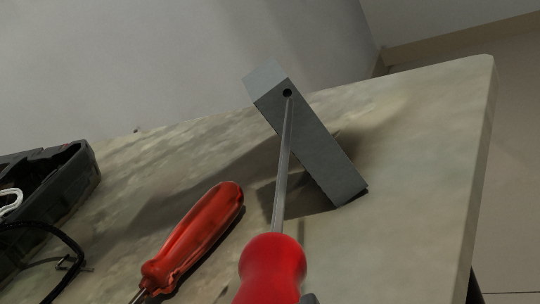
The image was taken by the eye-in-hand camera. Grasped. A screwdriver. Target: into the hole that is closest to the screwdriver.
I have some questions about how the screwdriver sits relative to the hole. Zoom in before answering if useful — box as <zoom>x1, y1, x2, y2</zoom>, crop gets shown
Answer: <zoom>240, 60, 340, 160</zoom>
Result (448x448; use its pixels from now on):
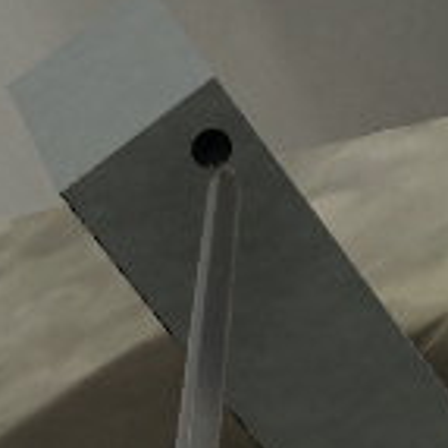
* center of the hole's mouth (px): (211, 148)
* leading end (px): (226, 171)
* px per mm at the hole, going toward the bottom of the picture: 7.4
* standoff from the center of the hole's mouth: 9.4 mm
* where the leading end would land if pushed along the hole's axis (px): (211, 148)
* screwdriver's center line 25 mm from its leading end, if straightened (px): (271, 238)
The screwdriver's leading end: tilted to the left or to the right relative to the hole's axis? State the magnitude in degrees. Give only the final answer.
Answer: 14.2° right
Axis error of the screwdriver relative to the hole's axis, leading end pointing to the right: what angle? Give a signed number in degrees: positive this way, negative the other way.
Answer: 14.2
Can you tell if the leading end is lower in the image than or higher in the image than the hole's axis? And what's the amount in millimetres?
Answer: 0.0 mm
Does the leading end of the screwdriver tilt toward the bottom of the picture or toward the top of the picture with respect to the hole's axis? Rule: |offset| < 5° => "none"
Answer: none
